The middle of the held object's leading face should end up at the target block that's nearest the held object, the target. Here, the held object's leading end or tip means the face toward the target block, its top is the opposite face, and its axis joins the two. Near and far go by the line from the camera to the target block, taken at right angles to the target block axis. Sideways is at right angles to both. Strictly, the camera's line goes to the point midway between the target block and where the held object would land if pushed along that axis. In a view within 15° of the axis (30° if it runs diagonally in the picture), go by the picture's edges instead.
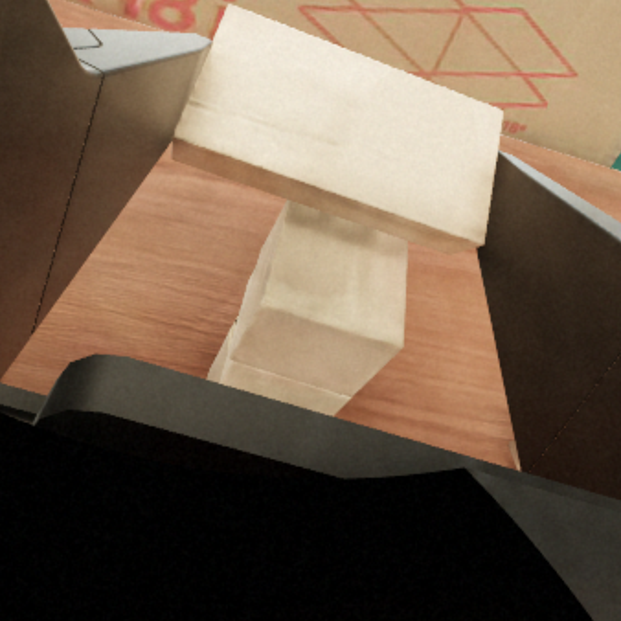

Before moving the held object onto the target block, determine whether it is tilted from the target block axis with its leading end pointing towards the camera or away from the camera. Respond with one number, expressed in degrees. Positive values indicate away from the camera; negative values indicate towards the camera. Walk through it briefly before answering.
If it were straight, the held object would be seen about 47° from end-on
It's seen about 24° from end-on
Its top leans 47 - 24 = 23° towards the camera, so its leading end points away from the camera
Final answer: 23
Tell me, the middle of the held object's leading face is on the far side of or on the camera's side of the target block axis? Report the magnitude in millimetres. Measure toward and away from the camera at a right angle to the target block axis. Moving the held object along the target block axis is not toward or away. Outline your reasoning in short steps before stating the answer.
Leading end at (334, 145), target block at (343, 261)
Gap along the axis ≈ 16.8 mm
Pushed straight on, it lands at (308, 191)
Its miss has a component of 40.0 px away from the camera
Scale that way ≈ 3.53 px/mm
Offset = 40.0 / 3.53 = 11.3 mm
Final answer: 11.3 mm to the far side
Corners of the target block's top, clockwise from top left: (289, 186), (409, 227), (406, 349), (260, 304)
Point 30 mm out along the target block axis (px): (403, 176)
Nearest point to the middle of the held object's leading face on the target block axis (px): (374, 217)
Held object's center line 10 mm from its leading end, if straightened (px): (351, 113)
